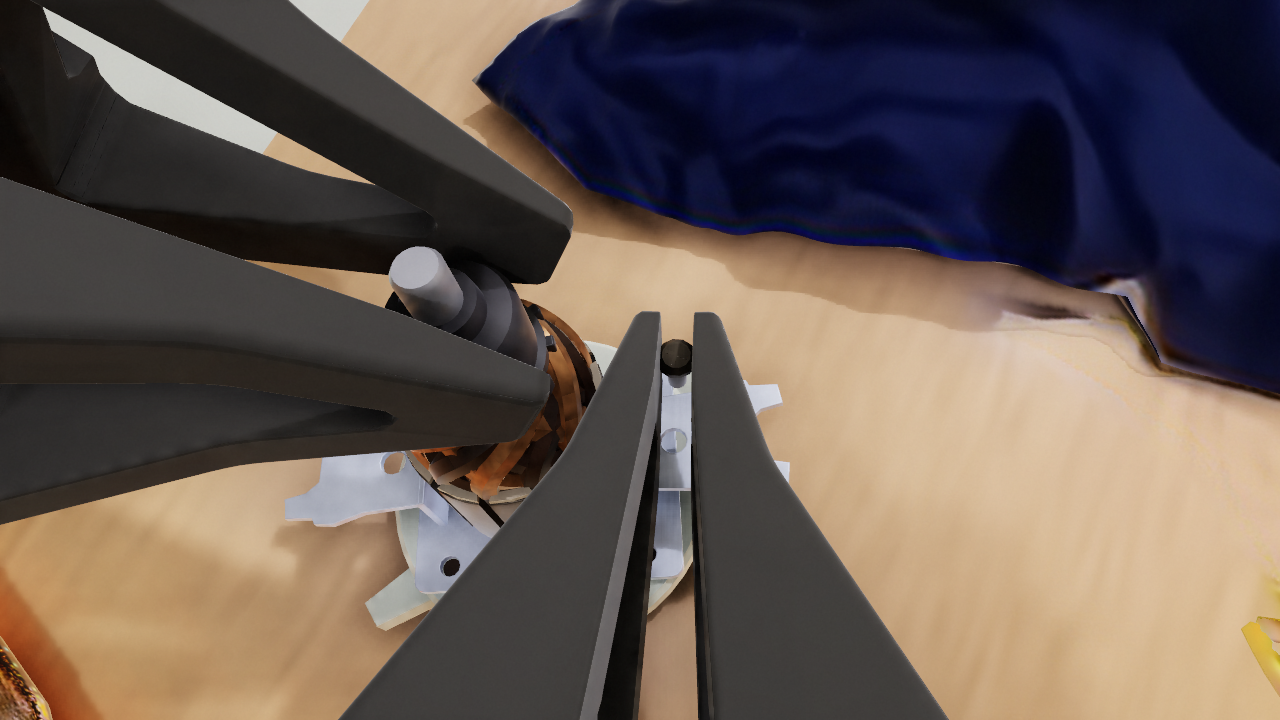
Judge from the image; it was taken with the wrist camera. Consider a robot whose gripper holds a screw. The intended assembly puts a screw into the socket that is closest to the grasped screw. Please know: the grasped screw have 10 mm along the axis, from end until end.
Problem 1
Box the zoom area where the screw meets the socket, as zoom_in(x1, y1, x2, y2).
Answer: zoom_in(620, 330, 780, 490)
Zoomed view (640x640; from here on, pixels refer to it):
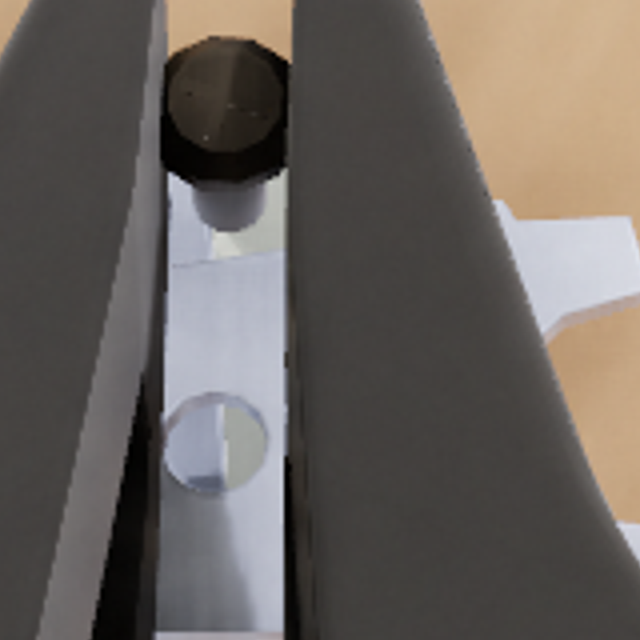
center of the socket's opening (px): [213, 442]
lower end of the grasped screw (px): [229, 202]
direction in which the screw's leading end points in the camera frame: [0.06, 0.38, 0.92]
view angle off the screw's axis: 21°
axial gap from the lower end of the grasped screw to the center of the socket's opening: 12.8 mm
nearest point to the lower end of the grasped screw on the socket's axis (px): [185, 317]
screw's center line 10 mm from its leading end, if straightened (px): [207, 82]
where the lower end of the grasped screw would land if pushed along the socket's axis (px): [254, 335]
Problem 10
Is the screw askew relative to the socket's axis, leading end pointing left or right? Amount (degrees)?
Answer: left, 3°
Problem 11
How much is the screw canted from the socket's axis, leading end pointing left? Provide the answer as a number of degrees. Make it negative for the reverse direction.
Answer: 3
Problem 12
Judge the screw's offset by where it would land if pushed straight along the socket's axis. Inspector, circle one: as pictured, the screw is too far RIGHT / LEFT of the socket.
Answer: Right
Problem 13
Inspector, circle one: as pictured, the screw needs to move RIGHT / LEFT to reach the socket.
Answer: Left
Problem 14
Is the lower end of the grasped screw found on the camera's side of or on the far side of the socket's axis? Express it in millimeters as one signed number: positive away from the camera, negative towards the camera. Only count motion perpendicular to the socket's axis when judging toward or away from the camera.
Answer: 4.1
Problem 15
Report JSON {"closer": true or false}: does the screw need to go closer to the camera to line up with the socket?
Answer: {"closer": true}
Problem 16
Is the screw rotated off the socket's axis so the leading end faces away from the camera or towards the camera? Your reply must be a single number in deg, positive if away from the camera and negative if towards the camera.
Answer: 4
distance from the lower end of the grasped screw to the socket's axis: 4.8 mm
